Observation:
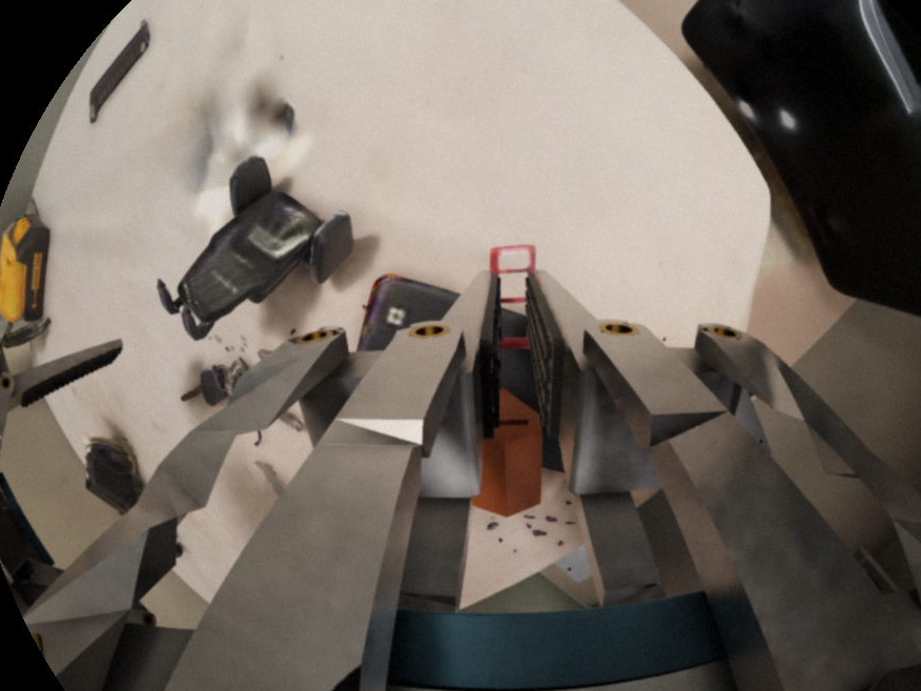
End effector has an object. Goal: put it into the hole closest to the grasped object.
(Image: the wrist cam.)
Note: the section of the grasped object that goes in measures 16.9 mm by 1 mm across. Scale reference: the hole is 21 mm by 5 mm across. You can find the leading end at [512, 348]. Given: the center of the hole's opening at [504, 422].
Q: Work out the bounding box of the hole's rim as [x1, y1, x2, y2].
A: [479, 419, 528, 425]

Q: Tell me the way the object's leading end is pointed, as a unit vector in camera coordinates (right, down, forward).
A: [0.03, 0.88, 0.46]

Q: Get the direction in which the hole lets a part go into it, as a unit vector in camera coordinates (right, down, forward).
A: [0.02, 0.94, 0.34]

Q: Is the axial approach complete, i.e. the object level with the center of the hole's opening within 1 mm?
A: no

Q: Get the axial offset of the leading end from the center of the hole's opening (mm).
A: 34

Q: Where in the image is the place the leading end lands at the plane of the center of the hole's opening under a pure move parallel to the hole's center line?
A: [513, 428]

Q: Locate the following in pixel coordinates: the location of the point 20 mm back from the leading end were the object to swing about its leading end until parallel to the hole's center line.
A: [511, 296]

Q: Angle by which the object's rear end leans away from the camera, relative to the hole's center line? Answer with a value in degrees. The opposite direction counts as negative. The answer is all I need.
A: -8

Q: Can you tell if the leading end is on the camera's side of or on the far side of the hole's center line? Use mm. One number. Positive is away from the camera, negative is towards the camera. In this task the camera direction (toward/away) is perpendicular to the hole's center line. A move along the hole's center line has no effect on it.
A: -6

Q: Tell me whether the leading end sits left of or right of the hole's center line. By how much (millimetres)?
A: 4 mm right

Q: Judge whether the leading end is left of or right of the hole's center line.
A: right

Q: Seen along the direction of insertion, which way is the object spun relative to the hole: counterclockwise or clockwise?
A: It's spun clockwise.

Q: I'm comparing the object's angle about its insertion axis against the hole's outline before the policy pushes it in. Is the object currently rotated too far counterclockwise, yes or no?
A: No.

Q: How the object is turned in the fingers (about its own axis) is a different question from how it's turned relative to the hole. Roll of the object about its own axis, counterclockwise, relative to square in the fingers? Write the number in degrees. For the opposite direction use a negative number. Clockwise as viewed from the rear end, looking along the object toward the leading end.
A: -4

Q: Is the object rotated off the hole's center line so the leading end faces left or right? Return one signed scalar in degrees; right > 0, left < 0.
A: +1

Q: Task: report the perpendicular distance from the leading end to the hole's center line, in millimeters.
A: 7
